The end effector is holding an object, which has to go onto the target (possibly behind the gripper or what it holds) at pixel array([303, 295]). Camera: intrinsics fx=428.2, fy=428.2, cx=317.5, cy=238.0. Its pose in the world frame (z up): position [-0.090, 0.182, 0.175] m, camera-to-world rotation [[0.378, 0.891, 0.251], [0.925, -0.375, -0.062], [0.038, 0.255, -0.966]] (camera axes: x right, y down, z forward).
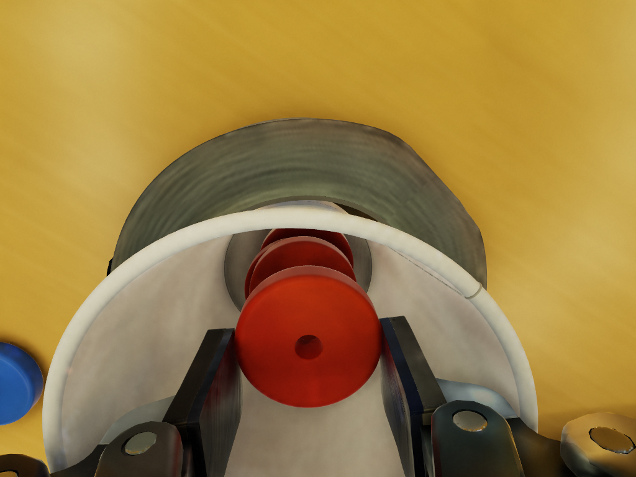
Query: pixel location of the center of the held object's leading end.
(308, 328)
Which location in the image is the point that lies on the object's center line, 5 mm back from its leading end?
(308, 337)
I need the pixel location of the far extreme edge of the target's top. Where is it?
(305, 344)
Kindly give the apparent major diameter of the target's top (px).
108 px
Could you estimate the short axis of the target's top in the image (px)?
100 px
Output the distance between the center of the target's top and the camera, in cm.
14.6 cm
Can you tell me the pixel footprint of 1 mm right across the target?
3.0
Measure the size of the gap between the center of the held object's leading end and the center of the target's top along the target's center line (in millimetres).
29.9 mm
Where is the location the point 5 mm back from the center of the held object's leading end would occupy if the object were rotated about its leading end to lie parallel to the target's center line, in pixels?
(308, 337)
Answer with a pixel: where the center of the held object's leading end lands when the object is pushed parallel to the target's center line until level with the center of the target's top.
(307, 287)
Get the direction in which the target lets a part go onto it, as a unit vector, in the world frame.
[0.00, 0.00, -1.00]
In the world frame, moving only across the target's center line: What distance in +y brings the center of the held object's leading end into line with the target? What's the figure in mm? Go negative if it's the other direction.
-2.0
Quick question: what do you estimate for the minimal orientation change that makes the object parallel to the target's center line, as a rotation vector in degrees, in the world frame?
[-1, -1, 0]
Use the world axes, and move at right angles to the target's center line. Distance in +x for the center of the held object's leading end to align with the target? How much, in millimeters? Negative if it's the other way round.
2.1
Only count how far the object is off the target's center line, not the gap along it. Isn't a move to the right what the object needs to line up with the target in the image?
No
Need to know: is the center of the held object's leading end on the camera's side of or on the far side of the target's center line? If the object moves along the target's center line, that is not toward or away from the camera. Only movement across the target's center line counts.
Camera's side
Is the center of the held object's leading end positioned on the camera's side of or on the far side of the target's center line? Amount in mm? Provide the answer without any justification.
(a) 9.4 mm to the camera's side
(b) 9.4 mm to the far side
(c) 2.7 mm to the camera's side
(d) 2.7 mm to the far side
c
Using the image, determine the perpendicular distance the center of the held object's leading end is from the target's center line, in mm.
2.9 mm
